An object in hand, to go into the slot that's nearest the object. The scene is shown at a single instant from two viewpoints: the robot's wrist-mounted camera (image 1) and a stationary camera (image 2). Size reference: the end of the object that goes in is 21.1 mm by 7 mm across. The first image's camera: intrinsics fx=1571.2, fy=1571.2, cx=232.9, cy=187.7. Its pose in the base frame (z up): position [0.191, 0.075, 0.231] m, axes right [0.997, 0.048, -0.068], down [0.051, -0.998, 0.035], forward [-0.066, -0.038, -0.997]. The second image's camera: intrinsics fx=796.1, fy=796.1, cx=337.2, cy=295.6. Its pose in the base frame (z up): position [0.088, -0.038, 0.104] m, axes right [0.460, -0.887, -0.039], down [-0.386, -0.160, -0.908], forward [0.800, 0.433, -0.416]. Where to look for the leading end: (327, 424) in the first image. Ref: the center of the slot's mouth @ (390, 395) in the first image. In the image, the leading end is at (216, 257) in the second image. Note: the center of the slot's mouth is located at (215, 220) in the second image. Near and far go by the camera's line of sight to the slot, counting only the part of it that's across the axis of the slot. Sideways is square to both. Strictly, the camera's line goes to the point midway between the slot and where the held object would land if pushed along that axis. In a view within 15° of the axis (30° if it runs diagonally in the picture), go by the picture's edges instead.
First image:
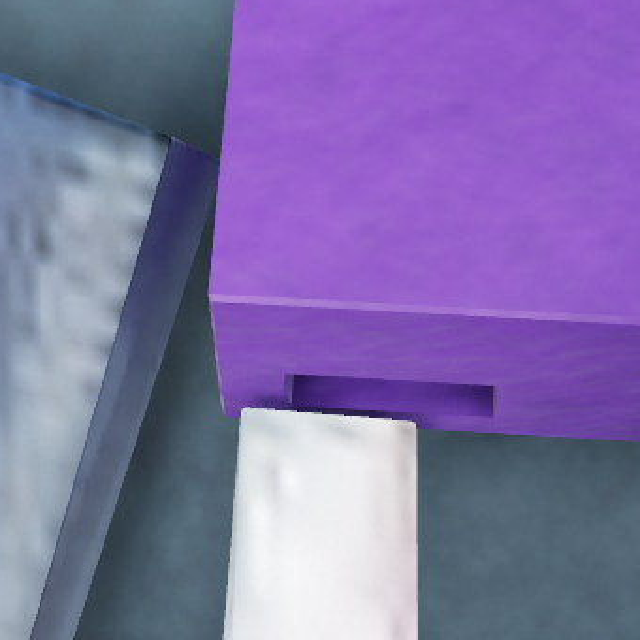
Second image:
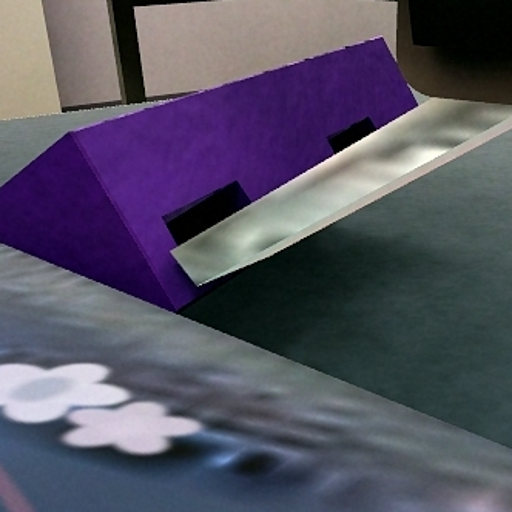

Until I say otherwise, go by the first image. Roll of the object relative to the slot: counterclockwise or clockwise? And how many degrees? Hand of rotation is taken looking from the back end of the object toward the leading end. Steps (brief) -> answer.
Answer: Across its leading end, its midline runs from (240, 416) to (414, 432)
Matched to the slot, that would run from (239, 420) to (416, 428)
So it's rolled about 7° clockwise
Answer: Clockwise, 7°
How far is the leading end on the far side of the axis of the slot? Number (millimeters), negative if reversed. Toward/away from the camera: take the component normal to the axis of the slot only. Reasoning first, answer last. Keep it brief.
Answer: The first image: leading end at (327, 424), slot at (390, 395)
The second image: leading end at (216, 257), slot at (215, 220)
Let g be the gap along the axis, d the offset away from the first image's camera, and s the offset to the right in the first image
s ≈ -6.9 mm
In the first image it looks 3.5 mm out along the axis: 0.93 g + 0.36 d + 0.01 s = 3.5
In the second image it looks 5.5 mm across the axis (down is positive): 1.0 d = 5.5
Solving: g = 1.7 mm, d = 5.5 mm
Answer: 5.5
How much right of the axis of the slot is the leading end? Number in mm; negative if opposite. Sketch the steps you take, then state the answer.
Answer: Leading end at (327, 424), slot at (390, 395)
Gap along the axis ≈ 1.7 mm
Pushed straight in, it lands at (328, 410)
Its miss has a component of 61.5 px left
Scale that way ≈ 8.94 px/mm
Offset = 61.5 / 8.94 = 6.9 mm
Answer: -6.9
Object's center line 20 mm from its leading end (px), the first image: (320, 600)
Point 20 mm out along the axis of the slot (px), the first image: (385, 575)
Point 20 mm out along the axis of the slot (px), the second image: (294, 174)
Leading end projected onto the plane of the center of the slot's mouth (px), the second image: (209, 260)
